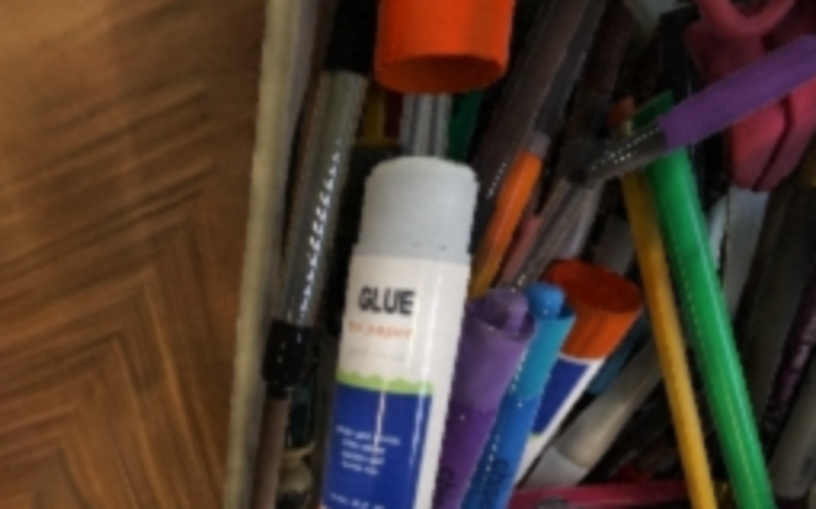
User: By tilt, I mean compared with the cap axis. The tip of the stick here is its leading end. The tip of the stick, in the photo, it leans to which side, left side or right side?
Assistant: right
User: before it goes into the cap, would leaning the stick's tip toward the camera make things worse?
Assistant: no
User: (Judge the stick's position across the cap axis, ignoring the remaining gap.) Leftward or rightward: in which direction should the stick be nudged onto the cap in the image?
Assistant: Rightward
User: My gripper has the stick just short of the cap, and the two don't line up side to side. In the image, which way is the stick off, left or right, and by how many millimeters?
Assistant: Left, 2 mm
